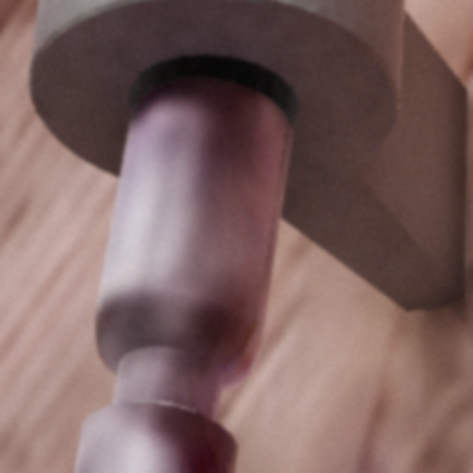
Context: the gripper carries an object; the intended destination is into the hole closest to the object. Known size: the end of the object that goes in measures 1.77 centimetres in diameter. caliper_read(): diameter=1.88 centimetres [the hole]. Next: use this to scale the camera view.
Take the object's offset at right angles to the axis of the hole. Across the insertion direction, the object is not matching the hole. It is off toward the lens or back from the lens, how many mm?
Toward the lens, 1.8 mm.
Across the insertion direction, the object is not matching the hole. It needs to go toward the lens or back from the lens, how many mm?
Back from the lens, 1.8 mm.
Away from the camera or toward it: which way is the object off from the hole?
toward
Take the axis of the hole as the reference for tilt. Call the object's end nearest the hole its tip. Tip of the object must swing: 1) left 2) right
1
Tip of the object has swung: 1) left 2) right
2
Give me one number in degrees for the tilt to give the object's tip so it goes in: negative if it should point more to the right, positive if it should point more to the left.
+4°
